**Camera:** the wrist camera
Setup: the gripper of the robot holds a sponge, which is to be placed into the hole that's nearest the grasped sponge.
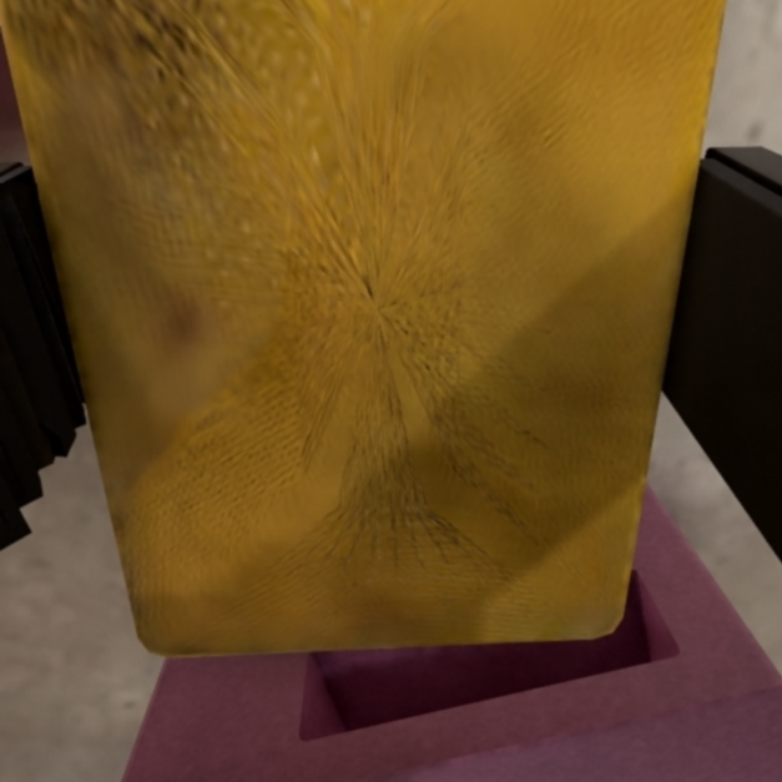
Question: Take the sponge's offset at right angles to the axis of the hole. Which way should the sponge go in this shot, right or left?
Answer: It should go right.
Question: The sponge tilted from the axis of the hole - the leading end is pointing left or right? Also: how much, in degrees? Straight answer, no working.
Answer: left, 15°
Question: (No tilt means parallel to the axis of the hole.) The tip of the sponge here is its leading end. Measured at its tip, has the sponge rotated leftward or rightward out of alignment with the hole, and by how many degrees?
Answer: Leftward, 15°
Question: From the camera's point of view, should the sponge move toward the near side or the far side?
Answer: Toward the far side.
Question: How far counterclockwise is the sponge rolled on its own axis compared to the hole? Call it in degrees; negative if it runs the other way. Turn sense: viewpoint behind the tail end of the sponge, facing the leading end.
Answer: +1
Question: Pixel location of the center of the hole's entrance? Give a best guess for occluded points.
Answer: x=476, y=650
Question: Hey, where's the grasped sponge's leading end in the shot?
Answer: x=383, y=600
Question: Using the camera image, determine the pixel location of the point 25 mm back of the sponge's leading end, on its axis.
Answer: x=379, y=469
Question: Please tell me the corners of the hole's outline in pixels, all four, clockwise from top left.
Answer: x=308, y=647, x=635, y=568, x=683, y=655, x=297, y=743
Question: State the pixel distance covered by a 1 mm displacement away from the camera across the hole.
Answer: 4.0
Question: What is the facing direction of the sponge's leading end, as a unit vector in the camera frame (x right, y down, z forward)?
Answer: [0.01, 0.92, 0.40]
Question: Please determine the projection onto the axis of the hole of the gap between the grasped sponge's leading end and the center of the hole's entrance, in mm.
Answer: 29.9 mm
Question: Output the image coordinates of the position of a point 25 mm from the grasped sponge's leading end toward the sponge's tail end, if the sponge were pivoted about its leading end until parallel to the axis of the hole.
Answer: x=335, y=477
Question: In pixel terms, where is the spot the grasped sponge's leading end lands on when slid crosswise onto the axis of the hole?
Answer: x=440, y=535
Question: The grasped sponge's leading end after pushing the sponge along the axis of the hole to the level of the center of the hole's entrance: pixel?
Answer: x=428, y=719
